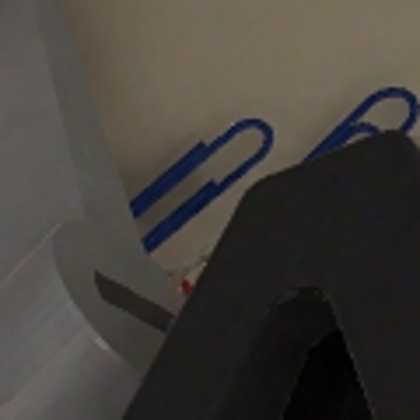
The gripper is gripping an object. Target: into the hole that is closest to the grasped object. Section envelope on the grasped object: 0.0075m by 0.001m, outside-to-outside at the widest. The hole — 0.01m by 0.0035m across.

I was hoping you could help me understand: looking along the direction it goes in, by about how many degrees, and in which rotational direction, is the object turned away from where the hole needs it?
8° clockwise

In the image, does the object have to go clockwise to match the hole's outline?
No.

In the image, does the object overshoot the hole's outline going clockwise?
Yes.

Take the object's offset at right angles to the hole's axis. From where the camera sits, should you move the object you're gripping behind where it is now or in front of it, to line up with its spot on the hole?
In front

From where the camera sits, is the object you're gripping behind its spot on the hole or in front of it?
Behind

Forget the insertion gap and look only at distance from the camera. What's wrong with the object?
Too far from the camera.

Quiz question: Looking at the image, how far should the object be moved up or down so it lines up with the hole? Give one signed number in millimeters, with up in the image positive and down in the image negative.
+2 mm

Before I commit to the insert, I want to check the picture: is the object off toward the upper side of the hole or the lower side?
It's off toward the lower side in the picture.

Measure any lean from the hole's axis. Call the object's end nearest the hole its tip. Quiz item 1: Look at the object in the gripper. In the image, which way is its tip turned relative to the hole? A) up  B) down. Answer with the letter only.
A

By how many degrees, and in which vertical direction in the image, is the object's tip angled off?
12° up
